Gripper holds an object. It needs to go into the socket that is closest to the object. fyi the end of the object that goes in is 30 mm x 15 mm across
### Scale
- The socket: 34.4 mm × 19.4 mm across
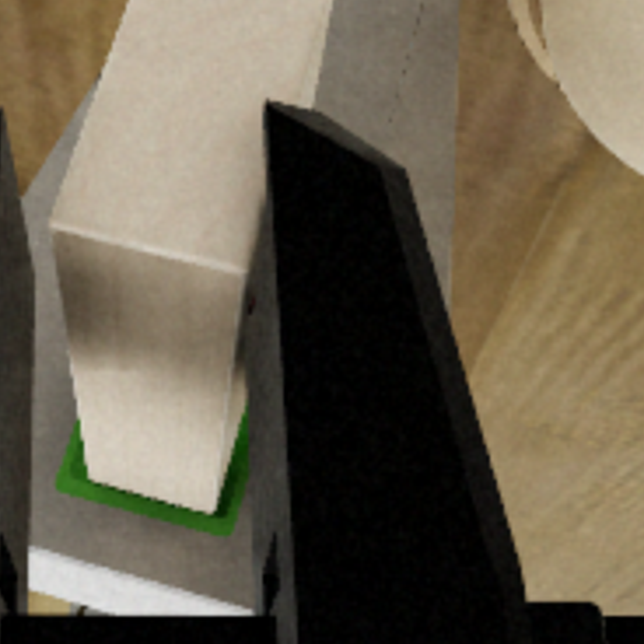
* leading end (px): (185, 381)
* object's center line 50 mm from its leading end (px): (196, 152)
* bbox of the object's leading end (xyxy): [87, 258, 278, 516]
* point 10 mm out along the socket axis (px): (182, 332)
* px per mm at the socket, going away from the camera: 7.5
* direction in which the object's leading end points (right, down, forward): [0.08, 0.38, 0.92]
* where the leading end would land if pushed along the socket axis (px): (186, 390)
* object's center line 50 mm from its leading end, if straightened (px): (158, 137)

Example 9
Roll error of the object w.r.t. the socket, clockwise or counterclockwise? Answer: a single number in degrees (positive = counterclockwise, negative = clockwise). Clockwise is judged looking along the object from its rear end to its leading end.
1

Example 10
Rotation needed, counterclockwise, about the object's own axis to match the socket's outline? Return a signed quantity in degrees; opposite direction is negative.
-1

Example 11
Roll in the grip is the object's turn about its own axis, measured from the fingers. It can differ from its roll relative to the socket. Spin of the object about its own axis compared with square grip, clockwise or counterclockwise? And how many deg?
clockwise, 17°

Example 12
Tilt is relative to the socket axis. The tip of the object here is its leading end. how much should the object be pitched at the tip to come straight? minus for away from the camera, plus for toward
+2°

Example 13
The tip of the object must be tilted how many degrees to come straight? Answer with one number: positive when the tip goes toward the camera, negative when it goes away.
+2°

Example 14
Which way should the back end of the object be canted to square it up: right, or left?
It should be canted left.

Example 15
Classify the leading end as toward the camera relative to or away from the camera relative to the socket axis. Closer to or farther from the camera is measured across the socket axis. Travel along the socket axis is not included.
toward
